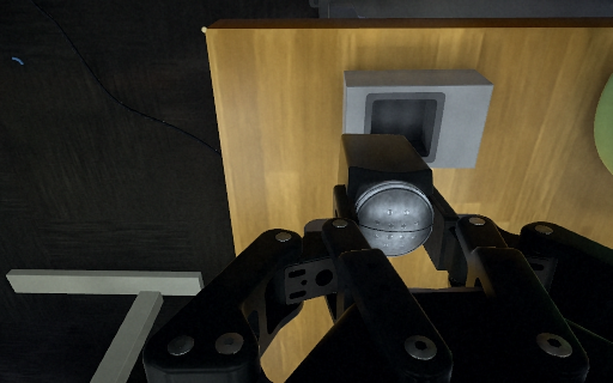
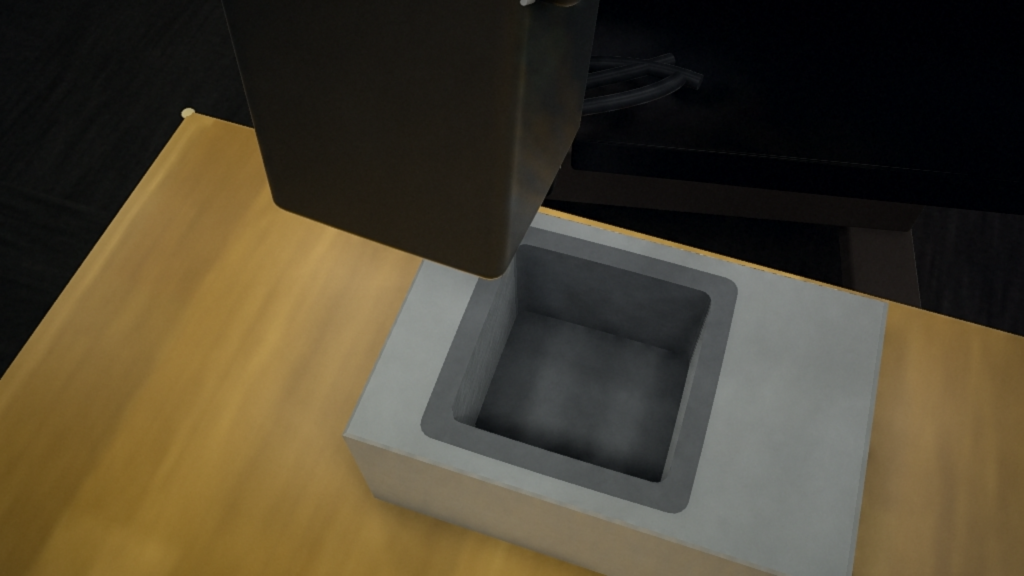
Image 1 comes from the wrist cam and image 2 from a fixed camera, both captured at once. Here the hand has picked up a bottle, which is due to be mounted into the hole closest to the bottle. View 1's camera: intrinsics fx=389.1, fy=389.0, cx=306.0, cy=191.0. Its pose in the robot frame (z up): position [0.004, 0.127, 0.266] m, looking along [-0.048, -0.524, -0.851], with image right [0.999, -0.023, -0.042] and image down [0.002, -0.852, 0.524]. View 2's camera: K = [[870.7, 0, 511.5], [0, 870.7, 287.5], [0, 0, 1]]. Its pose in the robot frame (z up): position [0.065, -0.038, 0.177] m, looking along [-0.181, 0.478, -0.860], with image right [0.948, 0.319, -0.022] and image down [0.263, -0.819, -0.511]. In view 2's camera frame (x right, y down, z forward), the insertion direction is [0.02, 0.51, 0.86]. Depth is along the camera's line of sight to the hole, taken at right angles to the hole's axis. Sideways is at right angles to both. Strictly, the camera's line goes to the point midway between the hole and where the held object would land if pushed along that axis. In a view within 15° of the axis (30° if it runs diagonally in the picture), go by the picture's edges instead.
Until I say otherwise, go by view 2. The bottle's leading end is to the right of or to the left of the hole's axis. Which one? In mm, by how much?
23 mm left
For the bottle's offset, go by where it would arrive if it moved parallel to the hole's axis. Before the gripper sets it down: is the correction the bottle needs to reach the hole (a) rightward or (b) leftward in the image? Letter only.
a
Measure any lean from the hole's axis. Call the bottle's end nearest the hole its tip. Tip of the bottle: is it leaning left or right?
Left.
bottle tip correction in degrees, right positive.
4
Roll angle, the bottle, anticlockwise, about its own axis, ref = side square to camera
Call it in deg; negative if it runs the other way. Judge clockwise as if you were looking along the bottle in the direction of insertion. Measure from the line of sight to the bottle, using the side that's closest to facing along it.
-26
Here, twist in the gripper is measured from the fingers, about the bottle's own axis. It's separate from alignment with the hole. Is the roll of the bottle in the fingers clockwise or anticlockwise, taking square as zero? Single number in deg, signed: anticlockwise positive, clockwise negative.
-2
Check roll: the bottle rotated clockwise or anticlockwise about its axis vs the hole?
Clockwise
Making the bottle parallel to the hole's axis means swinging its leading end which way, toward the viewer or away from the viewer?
Away
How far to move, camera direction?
8 mm toward the camera.
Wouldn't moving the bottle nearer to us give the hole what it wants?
Yes
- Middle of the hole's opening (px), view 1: (401, 129)
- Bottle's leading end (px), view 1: (369, 164)
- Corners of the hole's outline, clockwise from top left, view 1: (372, 99), (438, 99), (429, 157), (368, 157)
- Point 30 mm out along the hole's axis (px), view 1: (410, 150)
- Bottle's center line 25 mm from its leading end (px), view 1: (377, 182)
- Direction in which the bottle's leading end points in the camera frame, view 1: [0.01, -0.41, 0.91]
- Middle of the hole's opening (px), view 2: (585, 353)
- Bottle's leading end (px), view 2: (434, 163)
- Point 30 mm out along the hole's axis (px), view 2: (595, 264)
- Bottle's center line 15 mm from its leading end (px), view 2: (431, 78)
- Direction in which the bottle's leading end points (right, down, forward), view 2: [-0.05, 0.60, 0.79]
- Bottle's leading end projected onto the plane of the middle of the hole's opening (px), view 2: (458, 319)
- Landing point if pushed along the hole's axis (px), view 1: (363, 130)
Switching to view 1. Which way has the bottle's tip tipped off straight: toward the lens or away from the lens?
Away from the lens, by 6°.
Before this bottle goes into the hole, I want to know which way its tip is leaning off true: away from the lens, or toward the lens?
Away from the lens
